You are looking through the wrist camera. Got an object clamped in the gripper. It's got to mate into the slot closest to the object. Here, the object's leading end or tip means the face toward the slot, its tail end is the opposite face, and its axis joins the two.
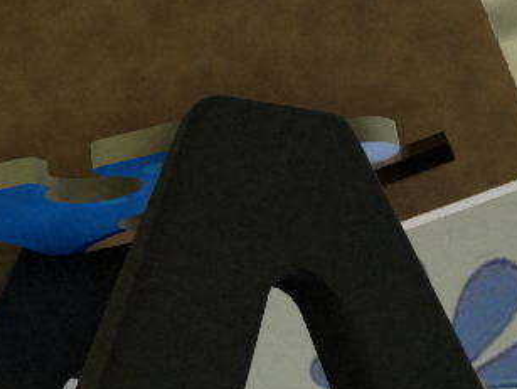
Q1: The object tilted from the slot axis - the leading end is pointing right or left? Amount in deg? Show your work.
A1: Leading end at (186, 219)
30 mm back along its center line: (61, 163)
If it were straight, that would be at (89, 217)
The difference has a component of 32.0 px left
At about 11.06 px/mm, that's 32.0 / 11.06 = 2.9 mm
Its tail end leans asin(2.9 / 30) = 6° that way, so its leading end points right
Answer: right, 6 degrees
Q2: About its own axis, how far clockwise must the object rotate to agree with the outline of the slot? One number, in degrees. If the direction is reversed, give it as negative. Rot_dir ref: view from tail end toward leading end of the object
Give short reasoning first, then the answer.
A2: Across its leading end, its midline runs from (185, 208) to (187, 230)
Matched to the slot, that would run from (183, 208) to (189, 229)
So it's rolled about 8° clockwise
Answer: -8
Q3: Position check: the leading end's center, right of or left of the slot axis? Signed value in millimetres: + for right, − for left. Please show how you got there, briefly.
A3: Leading end at (186, 219), slot at (247, 220)
Gap along the axis ≈ 30.2 mm
Pushed straight in, it lands at (251, 220)
Its miss has a component of 4.4 px right
Scale that way ≈ 7.75 px/mm
Offset = 4.4 / 7.75 = 0.6 mm
Answer: +0.6
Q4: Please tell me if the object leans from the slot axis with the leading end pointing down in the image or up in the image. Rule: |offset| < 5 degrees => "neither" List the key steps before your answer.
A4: Leading end at (186, 219)
30 mm back along its center line: (61, 163)
If it were straight, that would be at (89, 217)
The difference has a component of 55.1 px up in the image
At about 12.09 px/mm, that's 55.1 / 12.09 = 4.6 mm
Its tail end leans asin(4.6 / 30) = 9° that way, so its leading end points down in the image
Answer: down
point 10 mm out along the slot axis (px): (228, 219)
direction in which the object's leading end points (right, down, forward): [0.35, 0.39, 0.85]
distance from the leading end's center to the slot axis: 0.6 mm
